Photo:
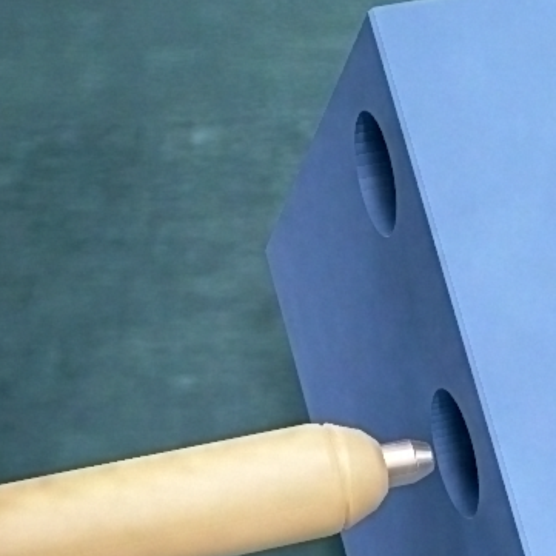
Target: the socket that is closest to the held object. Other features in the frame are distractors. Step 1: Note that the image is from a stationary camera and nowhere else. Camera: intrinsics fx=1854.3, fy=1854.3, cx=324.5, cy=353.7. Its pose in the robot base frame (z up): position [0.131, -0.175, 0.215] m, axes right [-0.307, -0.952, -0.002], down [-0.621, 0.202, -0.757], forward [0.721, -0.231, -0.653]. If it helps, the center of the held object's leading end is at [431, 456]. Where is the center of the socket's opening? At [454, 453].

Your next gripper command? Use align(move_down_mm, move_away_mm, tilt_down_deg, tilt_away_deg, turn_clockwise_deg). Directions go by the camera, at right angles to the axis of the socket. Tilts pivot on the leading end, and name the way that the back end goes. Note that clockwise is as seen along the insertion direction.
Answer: align(0.3, 0.5, 1, 1, 0)
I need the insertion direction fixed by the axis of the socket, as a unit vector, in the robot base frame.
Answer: [0.00, -1.00, 0.00]
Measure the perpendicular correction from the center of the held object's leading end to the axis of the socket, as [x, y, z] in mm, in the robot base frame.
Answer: [0.1, 0.0, -0.5]
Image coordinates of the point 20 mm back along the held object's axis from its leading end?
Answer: [262, 491]
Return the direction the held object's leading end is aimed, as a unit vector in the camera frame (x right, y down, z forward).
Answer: [0.95, -0.18, 0.24]
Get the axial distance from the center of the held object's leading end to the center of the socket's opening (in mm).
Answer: 3
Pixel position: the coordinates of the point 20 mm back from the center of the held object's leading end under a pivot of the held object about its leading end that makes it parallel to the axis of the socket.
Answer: [262, 495]
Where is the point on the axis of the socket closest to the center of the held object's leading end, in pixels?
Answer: [430, 459]
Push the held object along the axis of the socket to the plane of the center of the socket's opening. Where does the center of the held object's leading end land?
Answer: [454, 451]
